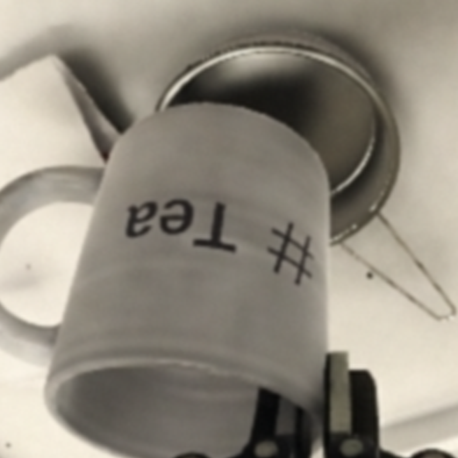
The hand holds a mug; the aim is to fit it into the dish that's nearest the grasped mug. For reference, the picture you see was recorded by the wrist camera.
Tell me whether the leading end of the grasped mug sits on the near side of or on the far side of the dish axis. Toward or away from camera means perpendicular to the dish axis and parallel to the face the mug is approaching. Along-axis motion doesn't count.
Far side
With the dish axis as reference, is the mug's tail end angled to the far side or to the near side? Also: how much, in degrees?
Far side, 11.7°
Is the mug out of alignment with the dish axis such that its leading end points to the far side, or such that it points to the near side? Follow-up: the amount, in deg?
Near side, 11.7°
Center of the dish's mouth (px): [273, 161]
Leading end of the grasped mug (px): [217, 186]
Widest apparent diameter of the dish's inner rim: 233 px
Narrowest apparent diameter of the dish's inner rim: 196 px
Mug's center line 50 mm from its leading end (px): [200, 300]
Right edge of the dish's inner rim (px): [387, 177]
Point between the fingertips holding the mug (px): [318, 379]
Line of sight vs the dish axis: 32.9°
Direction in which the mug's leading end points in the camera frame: [0.01, -0.69, 0.72]
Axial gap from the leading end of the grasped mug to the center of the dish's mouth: 16 mm
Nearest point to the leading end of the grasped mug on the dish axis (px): [271, 185]
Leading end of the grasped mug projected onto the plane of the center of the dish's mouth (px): [222, 162]
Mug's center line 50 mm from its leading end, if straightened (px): [199, 279]
